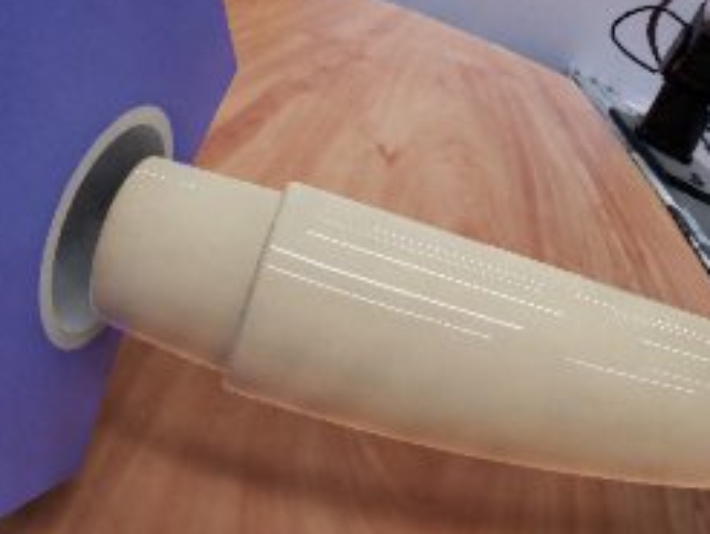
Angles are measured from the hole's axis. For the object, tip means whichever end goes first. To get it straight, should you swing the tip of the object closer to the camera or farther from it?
farther
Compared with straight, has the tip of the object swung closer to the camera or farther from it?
closer
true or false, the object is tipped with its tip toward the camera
true
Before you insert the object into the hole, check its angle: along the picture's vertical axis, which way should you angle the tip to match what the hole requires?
Up
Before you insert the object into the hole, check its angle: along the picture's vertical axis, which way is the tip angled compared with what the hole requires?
Down
